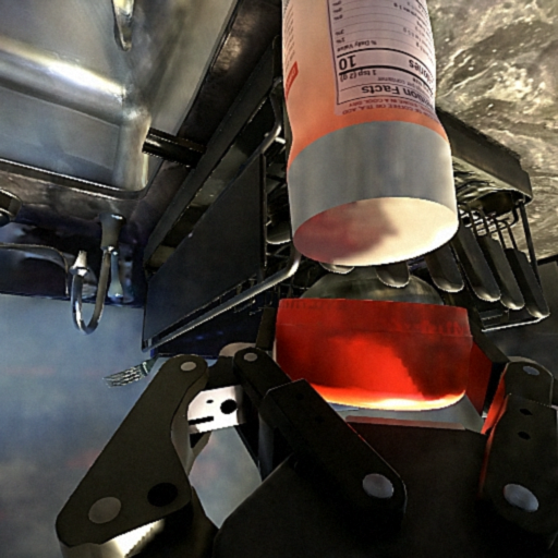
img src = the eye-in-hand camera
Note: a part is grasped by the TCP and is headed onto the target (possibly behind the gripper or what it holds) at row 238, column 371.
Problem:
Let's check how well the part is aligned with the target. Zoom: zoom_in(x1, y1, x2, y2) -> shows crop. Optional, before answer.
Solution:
zoom_in(200, 130, 530, 460)
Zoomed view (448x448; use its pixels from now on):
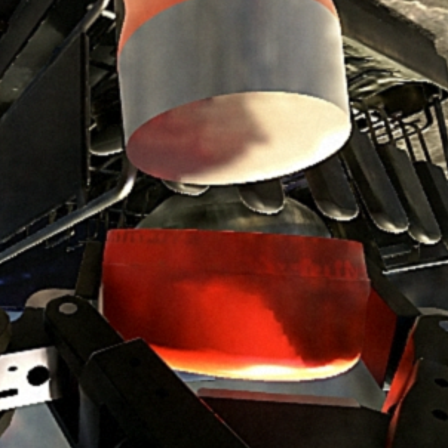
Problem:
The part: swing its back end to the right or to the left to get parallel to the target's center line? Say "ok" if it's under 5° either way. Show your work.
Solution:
Leading end at (227, 237)
30 mm back along its center line: (224, 339)
If it were straight, that would be at (236, 341)
The difference has a component of 12.7 px to the left
At about 3.58 px/mm, that's 12.7 / 3.58 = 3.5 mm
Its back end leans asin(3.5 / 30) = 7° that way, so its leading end points to the right
Answer: right
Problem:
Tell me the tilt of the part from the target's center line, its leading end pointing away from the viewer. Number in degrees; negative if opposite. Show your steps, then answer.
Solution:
If it were straight, the part would be seen about 76° from end-on
It's seen about 88° from end-on
Its back end leans 88 - 76 = 12° away from the viewer, so its leading end points toward the viewer
Answer: -12
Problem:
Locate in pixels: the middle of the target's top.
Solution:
(232, 148)
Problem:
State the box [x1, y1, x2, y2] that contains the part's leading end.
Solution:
[107, 228, 362, 244]
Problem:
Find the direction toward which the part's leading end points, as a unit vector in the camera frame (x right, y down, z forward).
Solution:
[0.06, -0.99, 0.10]
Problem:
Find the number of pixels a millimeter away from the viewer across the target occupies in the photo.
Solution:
1.3
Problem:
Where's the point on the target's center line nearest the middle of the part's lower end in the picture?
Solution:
(241, 234)
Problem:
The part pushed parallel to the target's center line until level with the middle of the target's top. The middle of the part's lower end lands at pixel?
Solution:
(220, 153)
